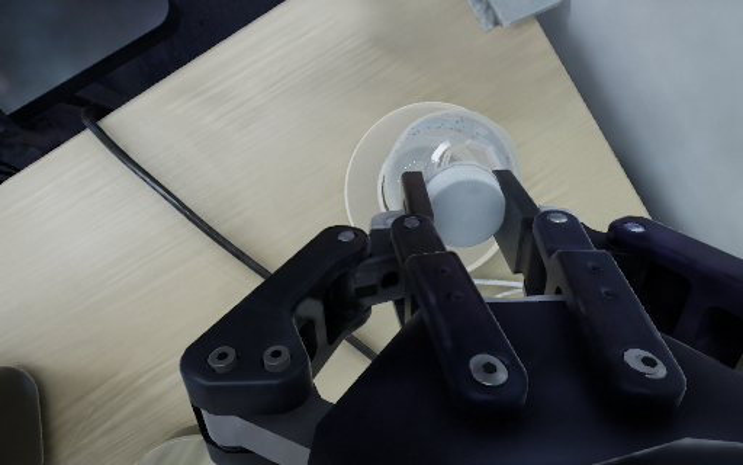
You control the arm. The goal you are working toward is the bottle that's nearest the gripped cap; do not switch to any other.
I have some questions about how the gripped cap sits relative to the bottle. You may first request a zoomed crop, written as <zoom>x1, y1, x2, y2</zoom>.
<zoom>360, 110, 540, 290</zoom>
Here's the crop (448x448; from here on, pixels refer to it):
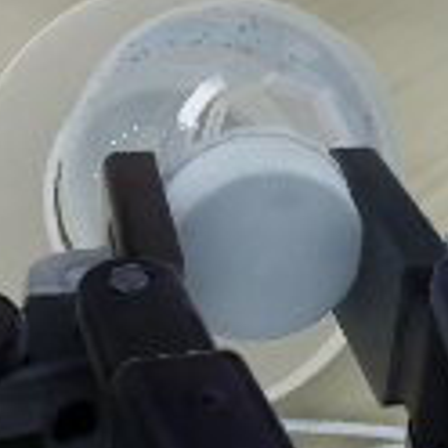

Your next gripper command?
Swing the gripped cap's back end 28° up in the image, pivoting on its leading end. Move the gripped cap 7.0 mm right and 10.7 mm up in the image. Then slide it straight on.

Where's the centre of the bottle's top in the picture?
(278, 148)

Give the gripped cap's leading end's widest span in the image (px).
206

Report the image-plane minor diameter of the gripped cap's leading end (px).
174

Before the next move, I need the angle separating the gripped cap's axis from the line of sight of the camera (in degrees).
30

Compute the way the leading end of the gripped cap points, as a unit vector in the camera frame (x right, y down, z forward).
[-0.02, -0.53, 0.85]

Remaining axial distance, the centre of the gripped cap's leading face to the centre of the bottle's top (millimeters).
Can't tell exactly when looking along the axis: roughly 2 to 21 mm. A look from the side would settle it.

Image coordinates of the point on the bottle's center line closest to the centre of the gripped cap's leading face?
(297, 141)

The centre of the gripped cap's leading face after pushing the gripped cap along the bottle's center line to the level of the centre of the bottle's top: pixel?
(232, 219)

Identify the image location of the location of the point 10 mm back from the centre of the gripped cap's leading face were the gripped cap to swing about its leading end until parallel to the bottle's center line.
(259, 216)
